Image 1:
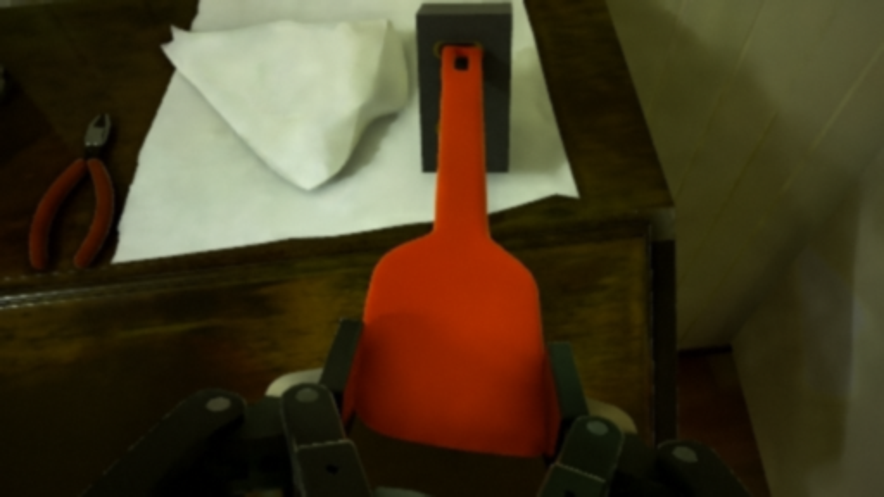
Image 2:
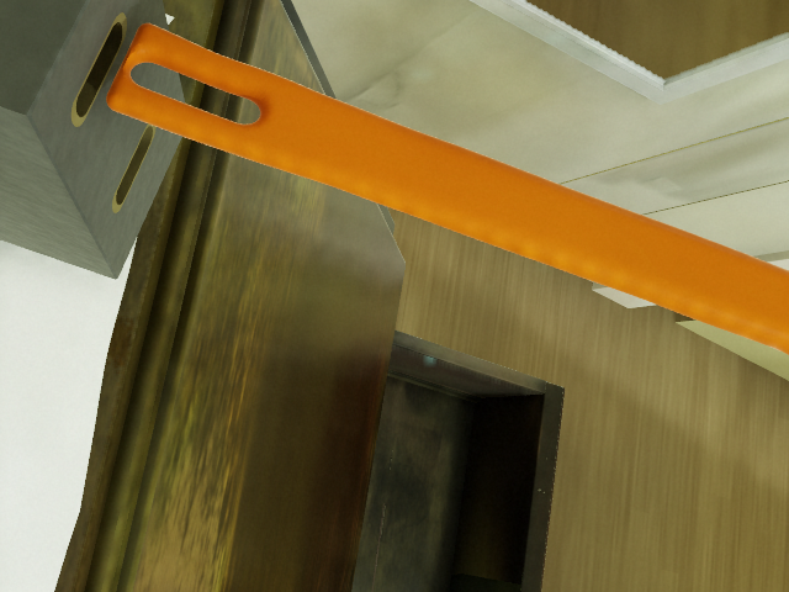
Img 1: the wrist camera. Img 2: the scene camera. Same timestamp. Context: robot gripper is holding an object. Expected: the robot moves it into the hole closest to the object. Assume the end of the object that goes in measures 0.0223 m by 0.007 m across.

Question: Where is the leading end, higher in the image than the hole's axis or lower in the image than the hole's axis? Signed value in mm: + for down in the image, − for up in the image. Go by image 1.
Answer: -0.5

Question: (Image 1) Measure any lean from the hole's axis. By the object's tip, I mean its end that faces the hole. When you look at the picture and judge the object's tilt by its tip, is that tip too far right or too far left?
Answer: The tip is too far left.

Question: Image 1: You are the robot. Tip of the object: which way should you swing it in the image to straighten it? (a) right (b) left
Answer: a

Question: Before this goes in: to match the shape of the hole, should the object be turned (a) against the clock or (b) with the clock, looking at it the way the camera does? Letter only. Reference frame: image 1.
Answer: a

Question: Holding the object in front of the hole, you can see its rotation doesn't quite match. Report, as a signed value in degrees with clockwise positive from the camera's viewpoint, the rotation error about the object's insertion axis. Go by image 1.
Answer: +4.1 degrees

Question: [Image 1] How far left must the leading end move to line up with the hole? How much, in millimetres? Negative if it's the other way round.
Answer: +2.7

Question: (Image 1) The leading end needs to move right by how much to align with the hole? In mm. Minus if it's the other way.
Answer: -2.7

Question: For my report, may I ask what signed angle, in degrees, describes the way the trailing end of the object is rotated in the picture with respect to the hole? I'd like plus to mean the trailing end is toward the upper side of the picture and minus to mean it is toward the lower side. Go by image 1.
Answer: -10.0°

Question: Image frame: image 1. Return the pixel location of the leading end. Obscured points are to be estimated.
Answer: [462, 50]

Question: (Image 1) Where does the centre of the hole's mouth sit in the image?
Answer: [458, 50]

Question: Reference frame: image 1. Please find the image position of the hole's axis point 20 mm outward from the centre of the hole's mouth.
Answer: [455, 58]

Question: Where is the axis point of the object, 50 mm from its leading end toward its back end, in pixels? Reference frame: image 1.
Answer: [461, 91]

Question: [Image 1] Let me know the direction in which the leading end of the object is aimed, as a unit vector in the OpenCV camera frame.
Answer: [0.03, -0.63, 0.77]

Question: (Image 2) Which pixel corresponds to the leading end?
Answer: [121, 63]

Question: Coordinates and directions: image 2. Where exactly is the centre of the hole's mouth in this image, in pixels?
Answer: [100, 69]

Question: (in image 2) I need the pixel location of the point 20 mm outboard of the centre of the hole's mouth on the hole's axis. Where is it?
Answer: [187, 99]

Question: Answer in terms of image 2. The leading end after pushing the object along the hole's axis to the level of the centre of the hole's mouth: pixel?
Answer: [104, 57]

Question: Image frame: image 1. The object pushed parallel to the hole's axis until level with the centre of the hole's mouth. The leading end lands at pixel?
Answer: [462, 49]

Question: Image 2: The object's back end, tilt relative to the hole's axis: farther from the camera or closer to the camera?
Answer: farther

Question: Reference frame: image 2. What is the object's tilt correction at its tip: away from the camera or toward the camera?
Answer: The tip needs 10.1° away from the camera.
